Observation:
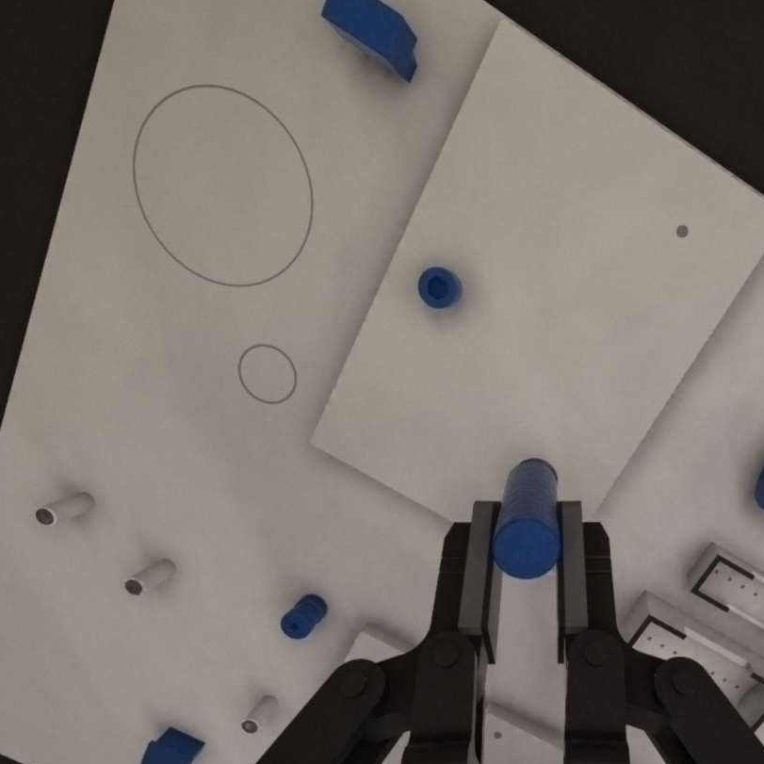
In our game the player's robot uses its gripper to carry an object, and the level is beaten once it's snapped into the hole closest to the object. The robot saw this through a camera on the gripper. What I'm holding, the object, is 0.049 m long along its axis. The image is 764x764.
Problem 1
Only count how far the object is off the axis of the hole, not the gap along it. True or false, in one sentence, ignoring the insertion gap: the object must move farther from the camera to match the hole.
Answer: True, it must move farther from the camera.

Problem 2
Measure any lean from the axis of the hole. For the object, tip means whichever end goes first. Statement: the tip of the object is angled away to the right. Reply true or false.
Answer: false

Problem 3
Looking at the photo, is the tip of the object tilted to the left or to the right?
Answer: To the left.

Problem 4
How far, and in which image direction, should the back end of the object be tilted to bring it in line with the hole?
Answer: 4° to the left
